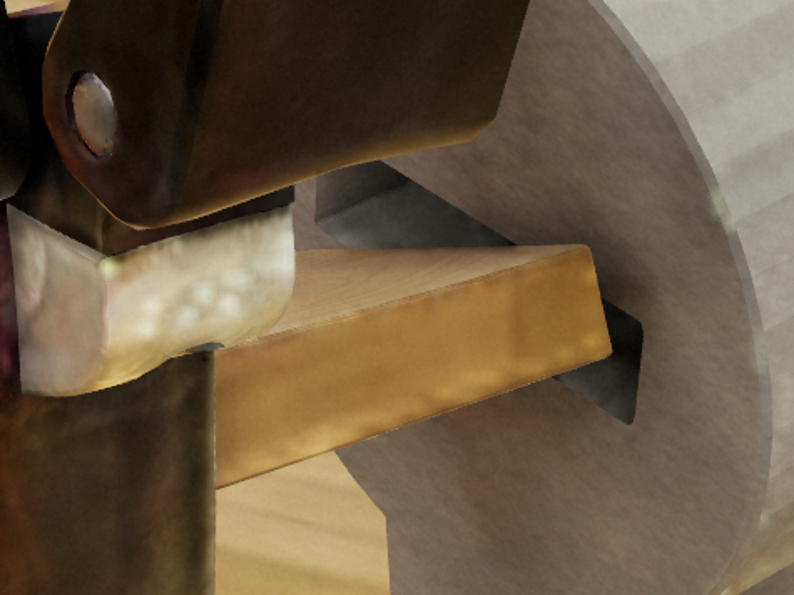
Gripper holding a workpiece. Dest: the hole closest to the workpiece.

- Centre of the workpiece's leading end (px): (459, 297)
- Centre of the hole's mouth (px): (472, 273)
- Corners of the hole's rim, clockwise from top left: (313, 118), (643, 323), (637, 434), (314, 226)
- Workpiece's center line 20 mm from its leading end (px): (277, 353)
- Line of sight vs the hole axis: 55 deg
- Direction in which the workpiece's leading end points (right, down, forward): [0.68, -0.29, 0.67]
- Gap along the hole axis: 4.2 mm
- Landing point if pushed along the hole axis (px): (496, 279)
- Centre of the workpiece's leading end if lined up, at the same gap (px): (436, 290)
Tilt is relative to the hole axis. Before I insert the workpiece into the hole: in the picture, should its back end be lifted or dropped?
Dropped
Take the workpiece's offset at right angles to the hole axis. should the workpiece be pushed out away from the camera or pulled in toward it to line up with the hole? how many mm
pushed out away from the camera, 2.8 mm
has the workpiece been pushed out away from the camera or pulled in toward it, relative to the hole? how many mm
pulled in toward the camera, 2.8 mm
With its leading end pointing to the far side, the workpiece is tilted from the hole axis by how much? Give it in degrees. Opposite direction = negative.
4
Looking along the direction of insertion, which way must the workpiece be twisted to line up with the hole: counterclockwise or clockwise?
clockwise
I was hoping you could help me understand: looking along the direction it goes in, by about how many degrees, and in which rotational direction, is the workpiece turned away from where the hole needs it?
27° counterclockwise
